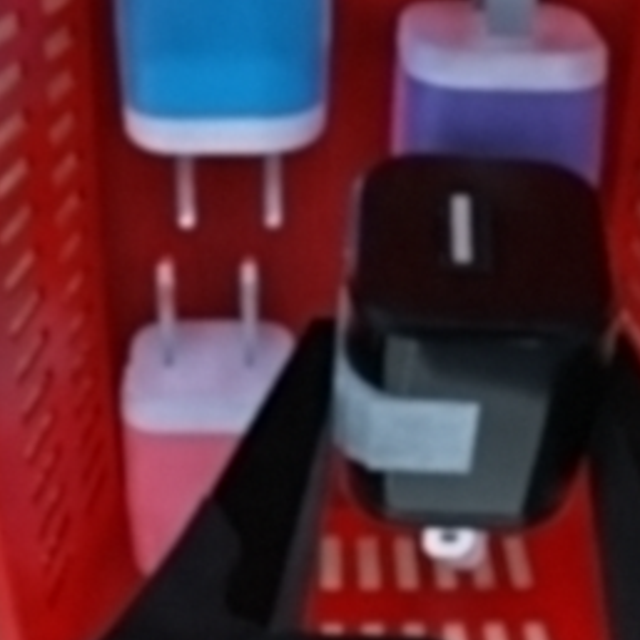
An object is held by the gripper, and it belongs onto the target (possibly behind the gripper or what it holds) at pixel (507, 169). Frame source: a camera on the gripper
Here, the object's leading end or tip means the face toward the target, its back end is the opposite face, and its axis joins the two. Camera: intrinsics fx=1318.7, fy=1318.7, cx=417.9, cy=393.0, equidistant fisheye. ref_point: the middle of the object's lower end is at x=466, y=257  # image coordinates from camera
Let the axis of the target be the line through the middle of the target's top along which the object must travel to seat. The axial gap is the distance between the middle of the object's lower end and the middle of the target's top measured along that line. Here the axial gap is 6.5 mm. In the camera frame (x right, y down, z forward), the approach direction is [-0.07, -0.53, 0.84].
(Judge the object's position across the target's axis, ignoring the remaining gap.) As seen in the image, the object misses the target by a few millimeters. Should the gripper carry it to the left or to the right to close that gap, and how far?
To the right, 8.6 mm
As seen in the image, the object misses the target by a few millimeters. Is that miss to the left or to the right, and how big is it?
To the left, 8.6 mm
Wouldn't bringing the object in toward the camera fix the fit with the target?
Yes
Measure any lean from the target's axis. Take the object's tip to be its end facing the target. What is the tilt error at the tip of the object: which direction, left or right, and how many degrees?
Right, 8°
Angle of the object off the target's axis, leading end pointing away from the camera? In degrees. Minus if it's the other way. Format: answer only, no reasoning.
-14
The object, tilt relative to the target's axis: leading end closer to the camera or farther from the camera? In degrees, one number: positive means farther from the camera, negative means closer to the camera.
-14
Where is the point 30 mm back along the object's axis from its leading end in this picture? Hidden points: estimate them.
x=471, y=431
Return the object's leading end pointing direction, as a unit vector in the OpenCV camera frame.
[0.00, -0.75, 0.66]
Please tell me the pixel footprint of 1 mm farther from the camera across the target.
6.8
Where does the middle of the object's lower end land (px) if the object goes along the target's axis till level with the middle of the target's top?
x=461, y=236
